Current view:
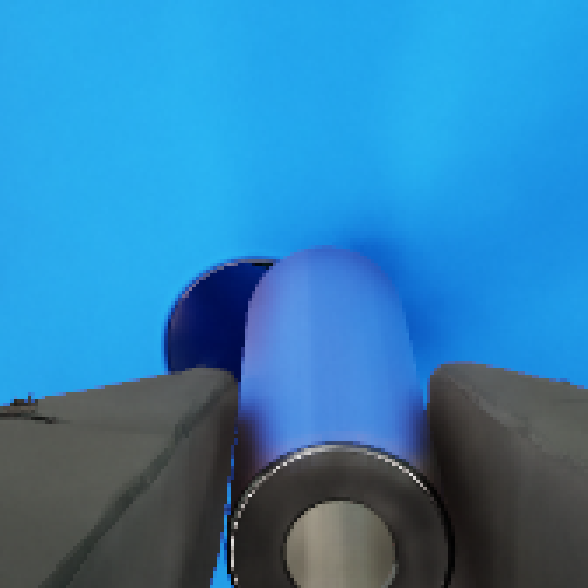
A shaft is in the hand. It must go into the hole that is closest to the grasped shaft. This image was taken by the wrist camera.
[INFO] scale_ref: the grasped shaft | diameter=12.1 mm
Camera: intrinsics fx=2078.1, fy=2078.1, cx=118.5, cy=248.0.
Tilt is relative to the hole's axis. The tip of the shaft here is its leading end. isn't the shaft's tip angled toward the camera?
no
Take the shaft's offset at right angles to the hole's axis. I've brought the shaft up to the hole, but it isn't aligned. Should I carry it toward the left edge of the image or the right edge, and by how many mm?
The left edge, 5.1 mm
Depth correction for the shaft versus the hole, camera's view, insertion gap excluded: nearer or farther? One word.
farther
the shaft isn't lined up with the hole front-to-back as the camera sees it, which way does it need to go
back, away from the camera
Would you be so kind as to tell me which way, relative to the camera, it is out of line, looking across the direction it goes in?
Toward the camera
